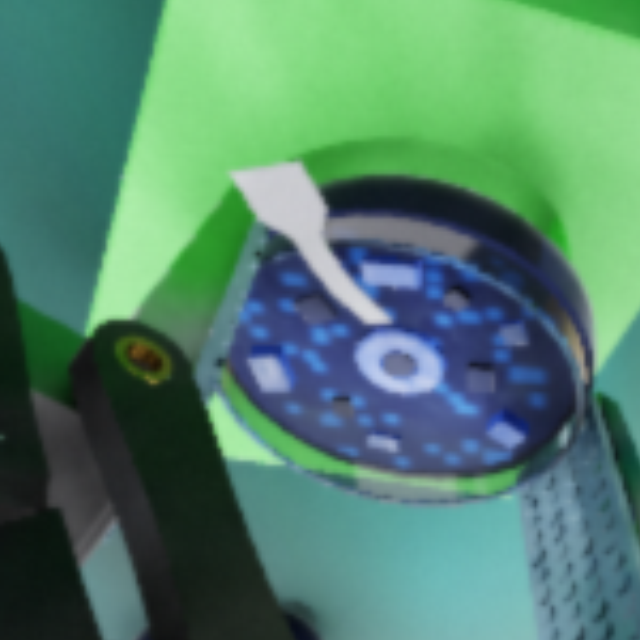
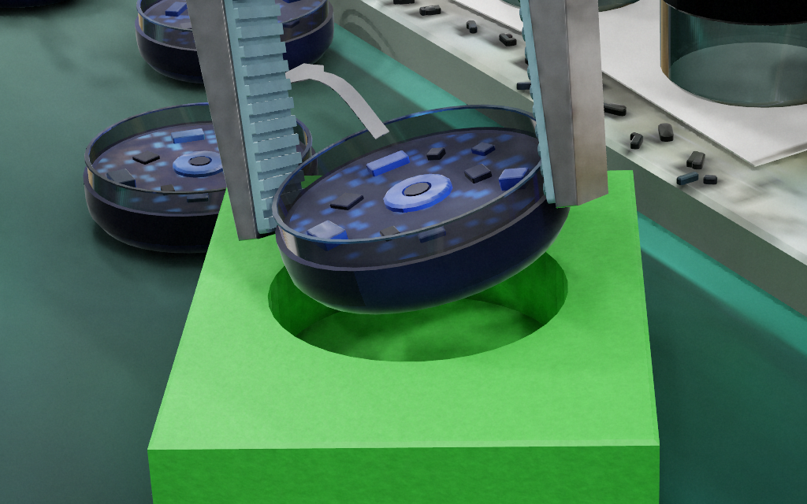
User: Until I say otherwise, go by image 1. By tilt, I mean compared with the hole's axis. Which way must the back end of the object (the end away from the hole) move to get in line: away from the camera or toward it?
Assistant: Away from the camera
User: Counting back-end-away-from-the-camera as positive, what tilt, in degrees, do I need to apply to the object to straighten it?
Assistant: 3 degrees
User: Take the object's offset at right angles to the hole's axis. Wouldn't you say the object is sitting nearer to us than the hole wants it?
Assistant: Yes
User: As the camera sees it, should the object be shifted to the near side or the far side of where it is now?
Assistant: the far side
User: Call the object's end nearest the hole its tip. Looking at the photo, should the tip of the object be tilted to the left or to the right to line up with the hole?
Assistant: To the left.
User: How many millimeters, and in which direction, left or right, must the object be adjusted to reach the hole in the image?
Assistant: 4.7 mm, left
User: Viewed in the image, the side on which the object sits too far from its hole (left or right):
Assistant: Right
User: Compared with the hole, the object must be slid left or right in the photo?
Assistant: Left
